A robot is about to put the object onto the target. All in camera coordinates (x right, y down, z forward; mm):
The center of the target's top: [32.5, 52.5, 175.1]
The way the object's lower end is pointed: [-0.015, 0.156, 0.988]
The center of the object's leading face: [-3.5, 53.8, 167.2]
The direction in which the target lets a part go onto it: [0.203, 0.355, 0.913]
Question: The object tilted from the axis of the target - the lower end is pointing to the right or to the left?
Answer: left

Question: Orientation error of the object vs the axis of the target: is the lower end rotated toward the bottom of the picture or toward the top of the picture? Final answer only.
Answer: up

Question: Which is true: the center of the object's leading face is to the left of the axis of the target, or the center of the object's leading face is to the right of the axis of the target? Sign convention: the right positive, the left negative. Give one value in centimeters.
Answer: -3.39

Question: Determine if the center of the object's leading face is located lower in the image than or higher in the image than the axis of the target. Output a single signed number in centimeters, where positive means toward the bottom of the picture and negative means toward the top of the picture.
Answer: 0.40
